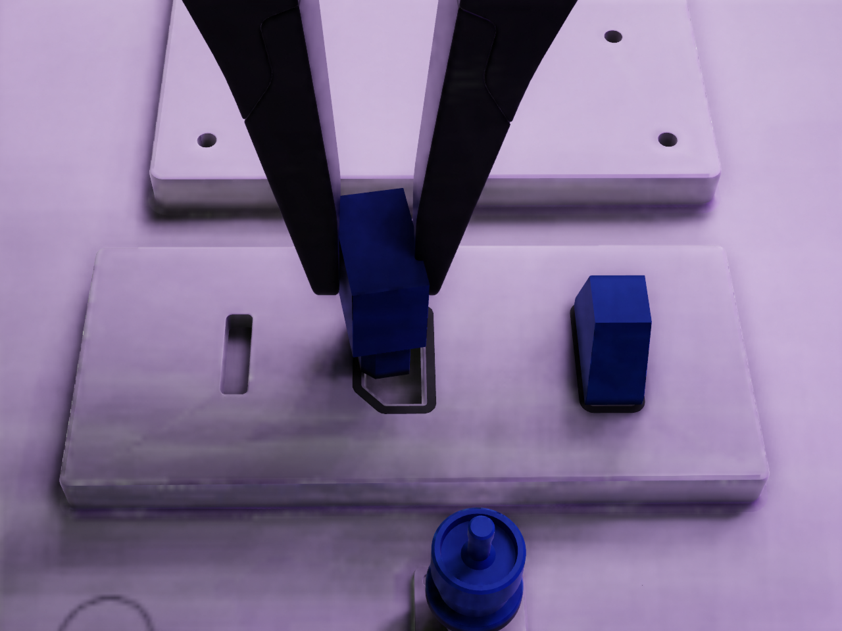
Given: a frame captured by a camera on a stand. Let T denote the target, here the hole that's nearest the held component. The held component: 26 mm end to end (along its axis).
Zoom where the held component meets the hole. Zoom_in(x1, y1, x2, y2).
zoom_in(280, 210, 520, 450)
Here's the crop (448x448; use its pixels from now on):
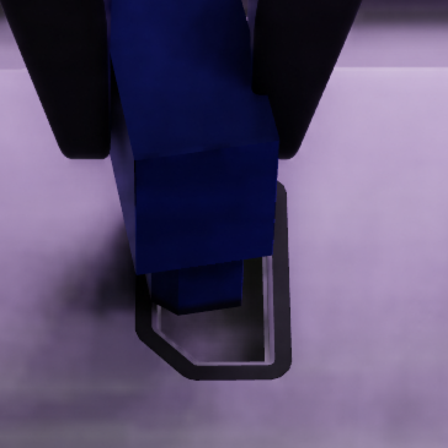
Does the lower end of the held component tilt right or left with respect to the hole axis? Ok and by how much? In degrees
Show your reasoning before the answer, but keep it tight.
Lower end at (182, 241)
20 mm back along its center line: (183, 102)
If it were straight, that would be at (179, 111)
The difference has a component of 3.9 px right
At about 11.56 px/mm, that's 3.9 / 11.56 = 0.3 mm
Its back end leans asin(0.3 / 20) = 1° that way, so its lower end points left
So: 1° left
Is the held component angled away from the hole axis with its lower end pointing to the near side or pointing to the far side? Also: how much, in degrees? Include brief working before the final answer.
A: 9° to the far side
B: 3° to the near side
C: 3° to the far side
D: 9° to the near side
If it were straight, the held component would be seen about 34° from end-on
It's seen about 37° from end-on
Its back end leans 37 - 34 = 3° to the far side, so its lower end points to the near side
So: B
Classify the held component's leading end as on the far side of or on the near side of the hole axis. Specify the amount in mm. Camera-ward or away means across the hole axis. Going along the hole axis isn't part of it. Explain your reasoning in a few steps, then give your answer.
Lower end at (182, 241), hole at (212, 274)
Gap along the axis ≈ 0.7 mm
Pushed straight in, it lands at (182, 245)
Its miss has a component of 28.6 px to the far side
Scale that way ≈ 8.87 px/mm
Offset = 28.6 / 8.87 = 3.2 mm
So: 3.2 mm to the far side
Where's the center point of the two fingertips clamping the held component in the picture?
(193, 134)
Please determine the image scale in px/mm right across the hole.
10.8
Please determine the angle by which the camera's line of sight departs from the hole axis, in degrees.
34
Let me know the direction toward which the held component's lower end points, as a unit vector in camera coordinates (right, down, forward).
[-0.03, 0.62, 0.78]
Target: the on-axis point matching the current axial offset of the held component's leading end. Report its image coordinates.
(212, 269)
